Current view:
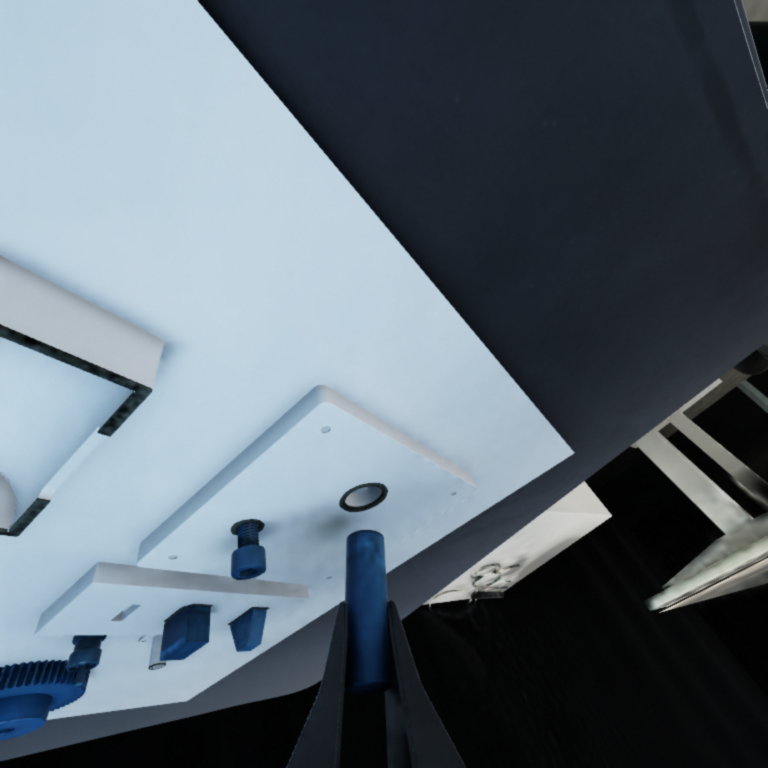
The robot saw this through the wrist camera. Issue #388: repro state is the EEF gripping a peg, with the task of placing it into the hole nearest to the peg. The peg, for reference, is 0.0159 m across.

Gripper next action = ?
Tilt the peg's tail end 13° right and 3° away from the camera, pivoting on its leading end. Move the peg 4.0 mm right and 6.0 mm towards the camera. Then guide it straight in.
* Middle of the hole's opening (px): (364, 497)
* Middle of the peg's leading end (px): (365, 538)
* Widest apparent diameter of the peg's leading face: 37 px
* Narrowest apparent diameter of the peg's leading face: 18 px
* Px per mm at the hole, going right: 2.3
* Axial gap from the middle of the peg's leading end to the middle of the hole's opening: 14.9 mm
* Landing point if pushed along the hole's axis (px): (357, 506)
